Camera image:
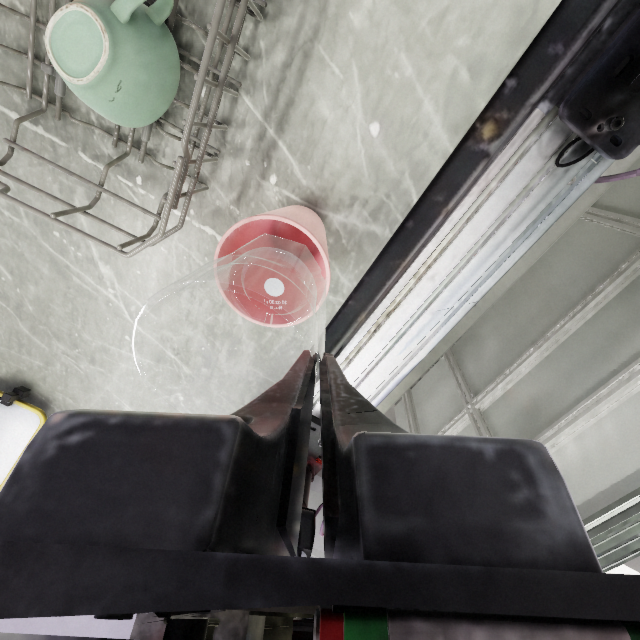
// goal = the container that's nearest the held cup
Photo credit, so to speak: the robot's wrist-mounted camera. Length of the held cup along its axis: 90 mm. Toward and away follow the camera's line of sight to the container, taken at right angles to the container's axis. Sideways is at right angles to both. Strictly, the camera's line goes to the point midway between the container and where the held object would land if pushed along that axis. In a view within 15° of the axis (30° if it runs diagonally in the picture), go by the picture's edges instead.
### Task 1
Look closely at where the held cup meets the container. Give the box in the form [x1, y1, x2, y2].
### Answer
[70, 130, 370, 430]
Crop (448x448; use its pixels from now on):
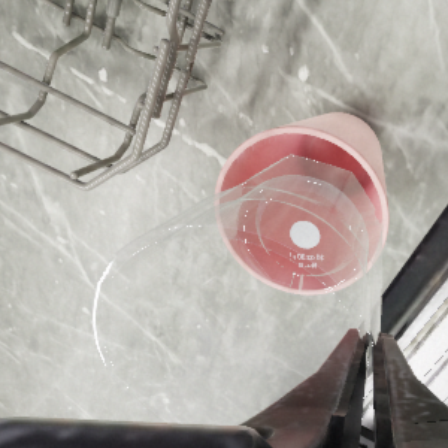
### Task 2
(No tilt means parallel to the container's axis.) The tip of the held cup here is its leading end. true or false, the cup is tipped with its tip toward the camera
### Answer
true
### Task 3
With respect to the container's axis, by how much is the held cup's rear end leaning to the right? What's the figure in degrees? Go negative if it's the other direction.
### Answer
0
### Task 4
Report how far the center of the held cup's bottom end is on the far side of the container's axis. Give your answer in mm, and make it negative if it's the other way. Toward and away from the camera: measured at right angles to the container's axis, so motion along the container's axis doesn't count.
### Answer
-11.8
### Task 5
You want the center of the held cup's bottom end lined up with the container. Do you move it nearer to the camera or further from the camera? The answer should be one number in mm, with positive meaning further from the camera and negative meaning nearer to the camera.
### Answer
11.8
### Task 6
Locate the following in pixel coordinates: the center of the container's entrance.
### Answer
[300, 217]
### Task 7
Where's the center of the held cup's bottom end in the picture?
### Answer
[308, 228]
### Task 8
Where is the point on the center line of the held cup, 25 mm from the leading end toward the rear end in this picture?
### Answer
[293, 255]
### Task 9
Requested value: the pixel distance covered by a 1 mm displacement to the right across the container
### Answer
2.0
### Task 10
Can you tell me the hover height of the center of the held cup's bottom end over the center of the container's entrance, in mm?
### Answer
31.5
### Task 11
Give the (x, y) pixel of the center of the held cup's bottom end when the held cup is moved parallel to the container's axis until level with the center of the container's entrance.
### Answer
[321, 205]
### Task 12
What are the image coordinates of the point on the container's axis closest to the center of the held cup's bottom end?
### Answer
[284, 242]
